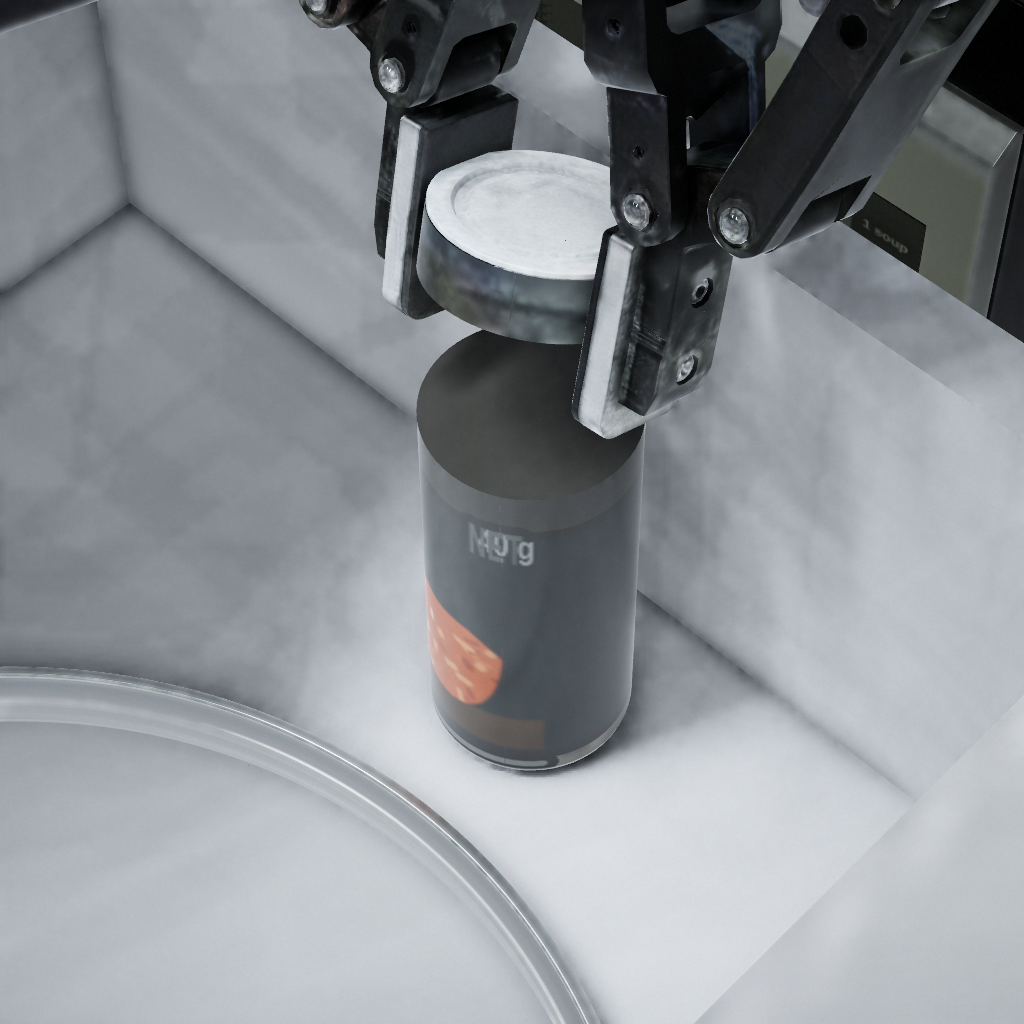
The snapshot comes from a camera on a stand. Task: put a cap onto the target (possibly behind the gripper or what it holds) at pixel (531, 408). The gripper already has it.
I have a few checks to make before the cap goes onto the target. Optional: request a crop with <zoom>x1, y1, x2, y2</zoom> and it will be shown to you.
<zoom>250, 110, 840, 700</zoom>
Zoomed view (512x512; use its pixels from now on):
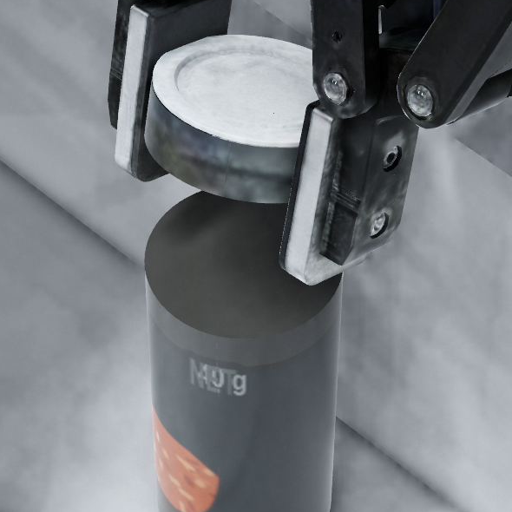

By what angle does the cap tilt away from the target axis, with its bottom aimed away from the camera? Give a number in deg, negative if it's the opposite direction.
-18

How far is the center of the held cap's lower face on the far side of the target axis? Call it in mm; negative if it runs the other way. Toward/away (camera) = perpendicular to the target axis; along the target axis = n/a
-0.2

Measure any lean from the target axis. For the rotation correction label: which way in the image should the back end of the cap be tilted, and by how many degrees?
Left, 8°

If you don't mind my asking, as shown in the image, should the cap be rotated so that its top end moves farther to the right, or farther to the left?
Its top end should move 8° farther to the left.

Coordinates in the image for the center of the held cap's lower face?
(250,146)

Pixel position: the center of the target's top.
(244,259)

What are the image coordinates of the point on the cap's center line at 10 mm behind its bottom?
(257,100)

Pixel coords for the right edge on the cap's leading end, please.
(354,158)

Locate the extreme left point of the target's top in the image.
(143,258)

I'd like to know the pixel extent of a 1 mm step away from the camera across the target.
3.9

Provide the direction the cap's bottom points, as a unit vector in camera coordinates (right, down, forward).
[-0.13, 0.81, 0.57]

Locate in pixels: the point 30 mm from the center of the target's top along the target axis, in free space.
(244,161)

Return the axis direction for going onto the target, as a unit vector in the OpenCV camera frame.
[0.00, 0.60, 0.80]

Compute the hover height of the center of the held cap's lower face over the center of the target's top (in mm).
34.6 mm

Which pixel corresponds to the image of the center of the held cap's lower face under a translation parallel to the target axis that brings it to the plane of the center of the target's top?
(249,260)

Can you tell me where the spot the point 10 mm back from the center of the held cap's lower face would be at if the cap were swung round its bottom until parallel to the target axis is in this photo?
(250,110)
